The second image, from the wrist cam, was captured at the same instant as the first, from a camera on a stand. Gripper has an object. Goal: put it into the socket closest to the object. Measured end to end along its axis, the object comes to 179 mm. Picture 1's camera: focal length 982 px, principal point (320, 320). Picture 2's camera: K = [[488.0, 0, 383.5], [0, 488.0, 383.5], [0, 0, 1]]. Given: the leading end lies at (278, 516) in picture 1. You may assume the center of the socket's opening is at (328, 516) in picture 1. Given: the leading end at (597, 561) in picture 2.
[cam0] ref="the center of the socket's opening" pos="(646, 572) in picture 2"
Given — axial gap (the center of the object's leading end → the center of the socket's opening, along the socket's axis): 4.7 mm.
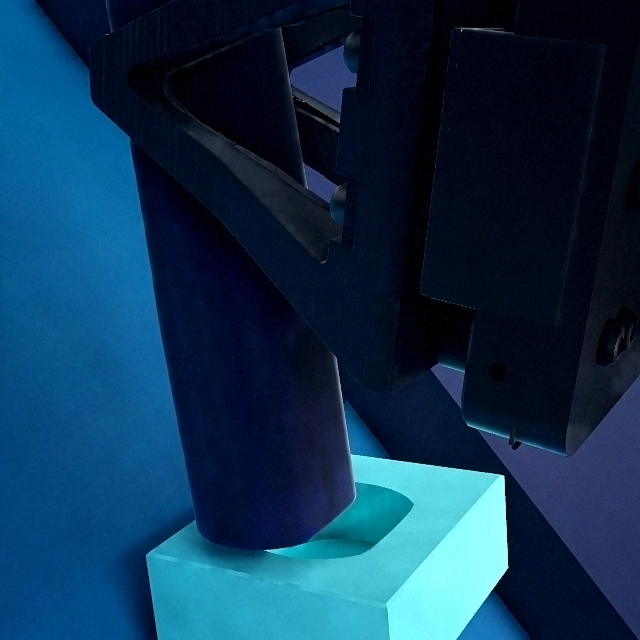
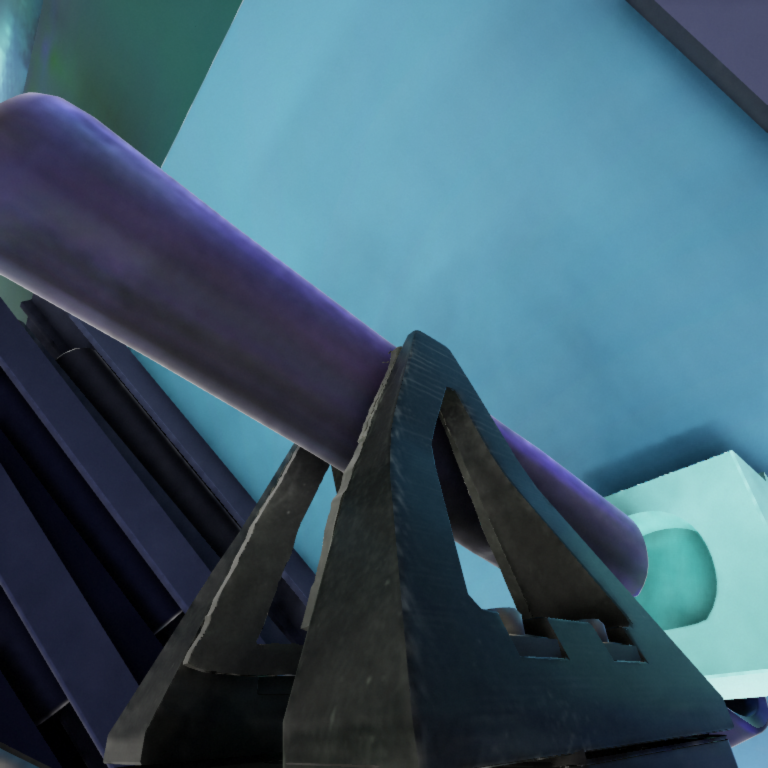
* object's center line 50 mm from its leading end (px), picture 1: (239, 284)
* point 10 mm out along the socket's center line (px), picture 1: (324, 474)
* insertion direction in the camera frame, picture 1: [0.09, 0.97, 0.25]
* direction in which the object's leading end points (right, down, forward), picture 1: [0.14, 0.97, 0.21]
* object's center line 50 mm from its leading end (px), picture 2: (490, 490)
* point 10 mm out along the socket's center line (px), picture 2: (627, 561)
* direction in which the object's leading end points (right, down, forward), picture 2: [0.76, 0.53, 0.38]
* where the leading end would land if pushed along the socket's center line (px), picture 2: (606, 566)
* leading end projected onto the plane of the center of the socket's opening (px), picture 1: (280, 536)
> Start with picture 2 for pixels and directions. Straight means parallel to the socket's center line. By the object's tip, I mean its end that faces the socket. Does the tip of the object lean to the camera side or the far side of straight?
It leans to the camera side, by 3°.
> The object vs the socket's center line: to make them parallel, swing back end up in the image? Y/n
no
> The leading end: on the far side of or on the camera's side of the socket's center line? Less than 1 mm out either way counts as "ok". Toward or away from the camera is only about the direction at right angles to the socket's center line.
far side
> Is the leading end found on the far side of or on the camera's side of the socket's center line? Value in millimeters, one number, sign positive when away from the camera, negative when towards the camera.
+12.0
